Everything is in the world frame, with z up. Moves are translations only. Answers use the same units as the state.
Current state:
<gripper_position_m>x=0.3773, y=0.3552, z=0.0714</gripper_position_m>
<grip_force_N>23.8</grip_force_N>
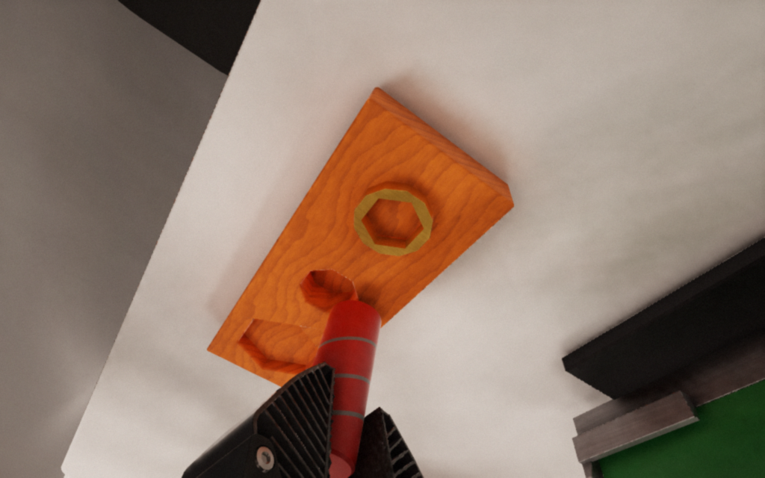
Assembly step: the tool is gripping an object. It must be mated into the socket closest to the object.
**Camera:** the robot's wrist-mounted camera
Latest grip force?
23.8 N
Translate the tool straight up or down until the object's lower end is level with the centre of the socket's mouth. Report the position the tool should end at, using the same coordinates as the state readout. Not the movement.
x=0.3773, y=0.3552, z=0.0632
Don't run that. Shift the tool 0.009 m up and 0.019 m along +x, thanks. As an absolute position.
x=0.3963, y=0.3552, z=0.0804
